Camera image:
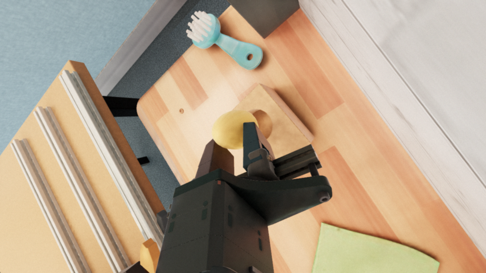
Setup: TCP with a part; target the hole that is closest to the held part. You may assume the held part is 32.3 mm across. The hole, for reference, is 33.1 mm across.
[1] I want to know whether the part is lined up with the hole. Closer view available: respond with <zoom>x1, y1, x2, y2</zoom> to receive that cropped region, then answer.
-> <zoom>190, 70, 310, 190</zoom>
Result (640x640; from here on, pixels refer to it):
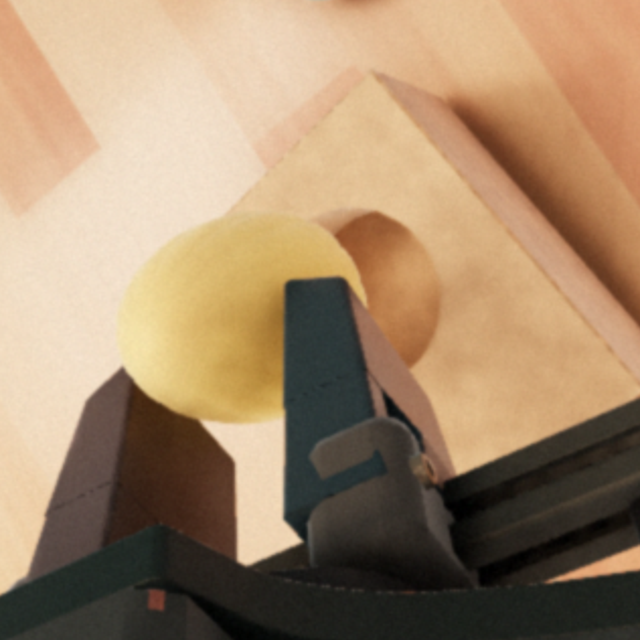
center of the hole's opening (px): (350, 299)
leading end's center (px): (267, 314)
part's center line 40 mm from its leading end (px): (161, 334)
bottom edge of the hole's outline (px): (366, 390)
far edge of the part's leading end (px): (174, 331)
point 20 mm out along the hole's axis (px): (312, 306)
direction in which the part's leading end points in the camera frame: [0.32, -0.09, 0.94]
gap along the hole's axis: 32.0 mm
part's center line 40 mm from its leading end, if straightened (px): (145, 336)
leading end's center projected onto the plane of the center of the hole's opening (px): (335, 302)
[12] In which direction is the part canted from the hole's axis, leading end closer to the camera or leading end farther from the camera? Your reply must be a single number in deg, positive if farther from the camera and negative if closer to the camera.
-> 3.1
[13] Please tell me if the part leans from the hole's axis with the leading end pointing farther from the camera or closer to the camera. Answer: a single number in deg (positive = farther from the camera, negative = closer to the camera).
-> 3.1
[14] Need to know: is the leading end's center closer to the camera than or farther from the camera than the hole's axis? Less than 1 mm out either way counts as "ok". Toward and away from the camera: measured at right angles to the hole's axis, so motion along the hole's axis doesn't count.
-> farther
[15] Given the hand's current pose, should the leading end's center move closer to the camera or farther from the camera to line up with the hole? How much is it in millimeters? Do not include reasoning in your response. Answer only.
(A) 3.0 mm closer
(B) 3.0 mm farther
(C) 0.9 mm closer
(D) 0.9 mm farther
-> A
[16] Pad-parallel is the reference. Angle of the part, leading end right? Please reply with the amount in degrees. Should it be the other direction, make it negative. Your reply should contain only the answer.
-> 2.0
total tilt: 3.1°
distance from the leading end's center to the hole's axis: 3.0 mm
